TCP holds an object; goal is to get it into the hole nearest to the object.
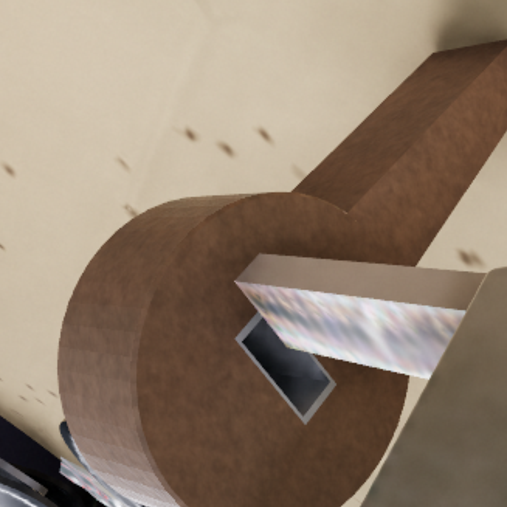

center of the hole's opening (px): [287, 362]
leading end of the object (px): [270, 300]
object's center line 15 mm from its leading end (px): [341, 312]
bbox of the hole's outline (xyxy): [241, 306, 330, 417]
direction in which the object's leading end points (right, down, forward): [-0.63, 0.00, 0.78]
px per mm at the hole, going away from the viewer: 6.5
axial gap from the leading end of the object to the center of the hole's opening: 2.5 mm
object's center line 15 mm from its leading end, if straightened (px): [349, 305]
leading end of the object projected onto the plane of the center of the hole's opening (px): [257, 299]

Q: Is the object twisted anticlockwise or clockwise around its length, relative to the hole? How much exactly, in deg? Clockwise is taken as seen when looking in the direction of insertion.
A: 2 deg anticlockwise

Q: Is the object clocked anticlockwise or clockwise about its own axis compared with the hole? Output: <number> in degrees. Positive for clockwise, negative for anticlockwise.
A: -2

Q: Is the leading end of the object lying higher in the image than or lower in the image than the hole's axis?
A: higher

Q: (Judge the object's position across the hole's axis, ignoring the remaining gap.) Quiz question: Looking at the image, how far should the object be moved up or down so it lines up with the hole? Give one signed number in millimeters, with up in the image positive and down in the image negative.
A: -7.3 mm

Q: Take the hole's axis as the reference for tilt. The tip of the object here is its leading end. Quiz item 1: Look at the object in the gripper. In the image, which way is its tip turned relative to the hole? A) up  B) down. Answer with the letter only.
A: A

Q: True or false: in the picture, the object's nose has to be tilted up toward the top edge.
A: False

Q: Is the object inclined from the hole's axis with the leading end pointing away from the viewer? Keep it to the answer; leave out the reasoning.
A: yes

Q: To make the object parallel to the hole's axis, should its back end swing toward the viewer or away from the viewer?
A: away

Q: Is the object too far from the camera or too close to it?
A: Too close to the camera, by 5.5 mm.

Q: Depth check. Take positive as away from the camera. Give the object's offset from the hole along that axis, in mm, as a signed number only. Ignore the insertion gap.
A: -5.5
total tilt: 5 deg
